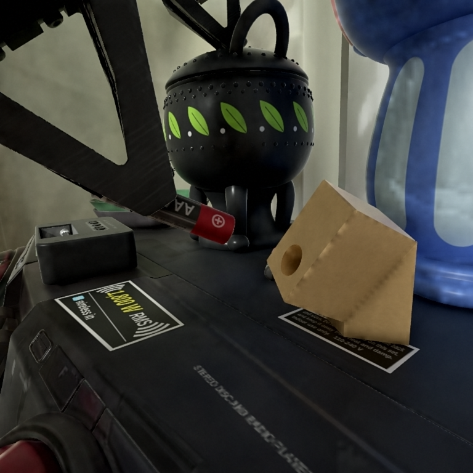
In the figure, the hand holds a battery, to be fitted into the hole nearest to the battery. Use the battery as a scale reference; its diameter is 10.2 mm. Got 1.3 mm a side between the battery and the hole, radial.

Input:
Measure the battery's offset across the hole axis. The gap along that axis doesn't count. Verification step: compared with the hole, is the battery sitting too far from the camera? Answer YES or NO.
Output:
NO

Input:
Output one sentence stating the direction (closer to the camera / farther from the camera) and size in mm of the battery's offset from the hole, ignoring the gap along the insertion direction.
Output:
The battery is 3.5 mm closer to the camera.

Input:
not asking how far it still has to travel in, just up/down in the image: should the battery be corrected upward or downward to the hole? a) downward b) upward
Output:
a

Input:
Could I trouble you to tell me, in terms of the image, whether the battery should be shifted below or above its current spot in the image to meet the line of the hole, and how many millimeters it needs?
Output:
Below, 1.3 mm
